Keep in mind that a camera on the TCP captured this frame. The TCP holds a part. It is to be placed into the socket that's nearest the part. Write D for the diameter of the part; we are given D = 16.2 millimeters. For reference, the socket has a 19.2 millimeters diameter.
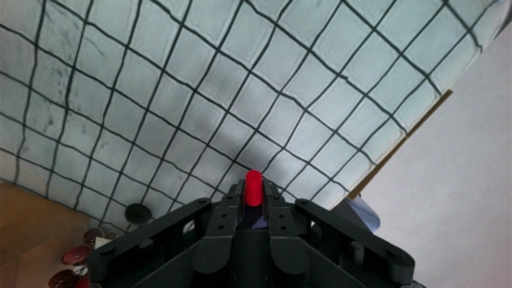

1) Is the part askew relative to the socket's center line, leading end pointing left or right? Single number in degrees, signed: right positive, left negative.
-1
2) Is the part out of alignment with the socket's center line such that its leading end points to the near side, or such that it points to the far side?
Far side
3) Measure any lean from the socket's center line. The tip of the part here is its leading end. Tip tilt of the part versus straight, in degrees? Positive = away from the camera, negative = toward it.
+16°
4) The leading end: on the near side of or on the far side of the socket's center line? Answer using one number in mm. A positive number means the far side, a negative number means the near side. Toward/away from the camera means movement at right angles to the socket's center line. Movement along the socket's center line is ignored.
-2.8
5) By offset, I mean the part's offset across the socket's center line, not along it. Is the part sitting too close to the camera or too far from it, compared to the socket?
Too close
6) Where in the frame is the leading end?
(254, 199)
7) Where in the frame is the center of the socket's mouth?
(254, 202)
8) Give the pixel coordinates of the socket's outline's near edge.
(255, 208)
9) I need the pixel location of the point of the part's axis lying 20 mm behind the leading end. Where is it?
(253, 186)
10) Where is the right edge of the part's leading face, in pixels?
(261, 199)
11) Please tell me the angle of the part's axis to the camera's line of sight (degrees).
36
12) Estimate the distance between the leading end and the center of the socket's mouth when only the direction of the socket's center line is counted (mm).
5.5
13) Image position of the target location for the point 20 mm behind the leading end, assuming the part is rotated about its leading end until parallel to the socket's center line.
(253, 183)
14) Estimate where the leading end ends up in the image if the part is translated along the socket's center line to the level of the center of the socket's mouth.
(254, 203)
